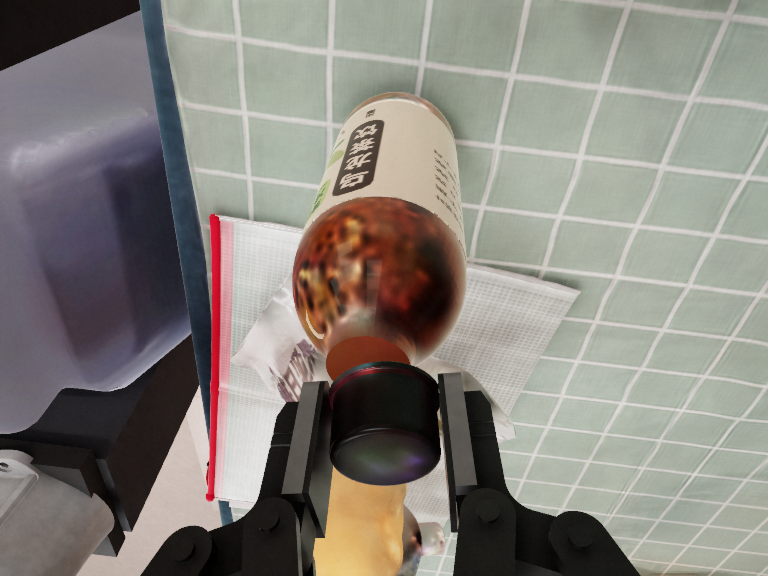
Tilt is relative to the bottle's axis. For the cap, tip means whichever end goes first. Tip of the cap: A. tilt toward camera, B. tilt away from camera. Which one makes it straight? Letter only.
B
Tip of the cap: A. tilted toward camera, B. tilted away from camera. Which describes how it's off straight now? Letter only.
A
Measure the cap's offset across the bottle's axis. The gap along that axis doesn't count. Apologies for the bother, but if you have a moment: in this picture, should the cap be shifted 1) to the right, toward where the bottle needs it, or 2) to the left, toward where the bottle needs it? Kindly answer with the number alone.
2
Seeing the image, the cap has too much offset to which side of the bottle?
The right
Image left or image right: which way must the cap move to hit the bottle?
Image left
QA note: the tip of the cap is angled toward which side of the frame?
Left
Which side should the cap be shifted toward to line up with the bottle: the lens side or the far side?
the lens side
